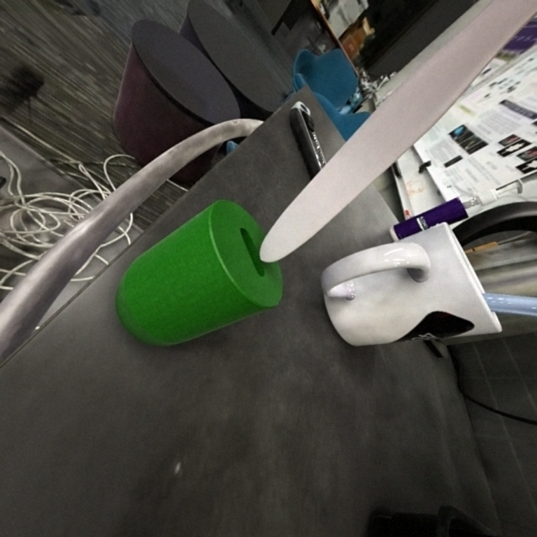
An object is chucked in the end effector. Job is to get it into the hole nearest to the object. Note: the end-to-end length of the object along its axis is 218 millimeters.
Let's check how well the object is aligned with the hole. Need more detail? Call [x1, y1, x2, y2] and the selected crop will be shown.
[230, 120, 440, 330]
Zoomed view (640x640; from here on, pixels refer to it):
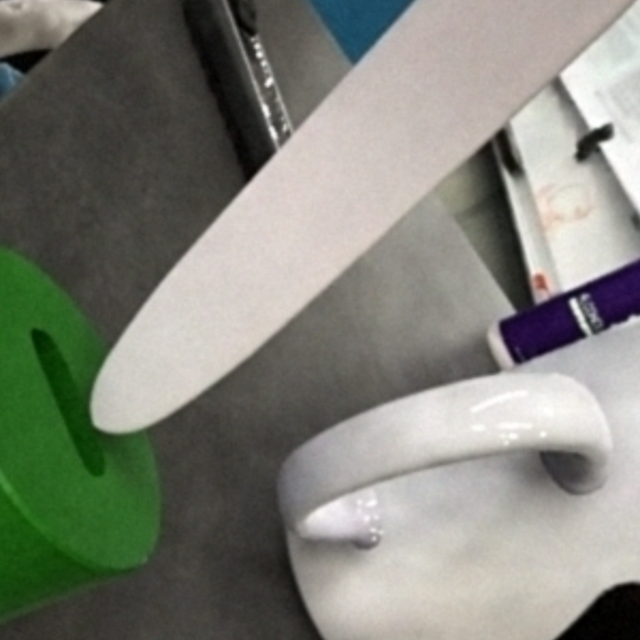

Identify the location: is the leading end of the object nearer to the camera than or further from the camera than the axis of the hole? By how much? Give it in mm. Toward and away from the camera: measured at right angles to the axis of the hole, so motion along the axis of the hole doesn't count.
1.9 mm further

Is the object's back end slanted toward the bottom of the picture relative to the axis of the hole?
no
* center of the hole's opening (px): (70, 401)
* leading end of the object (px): (97, 424)
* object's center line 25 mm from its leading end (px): (241, 279)
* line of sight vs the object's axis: 68°
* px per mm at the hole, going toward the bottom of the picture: 8.0
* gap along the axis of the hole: 1.0 mm
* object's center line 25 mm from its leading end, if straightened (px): (278, 333)
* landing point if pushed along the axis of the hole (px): (91, 428)
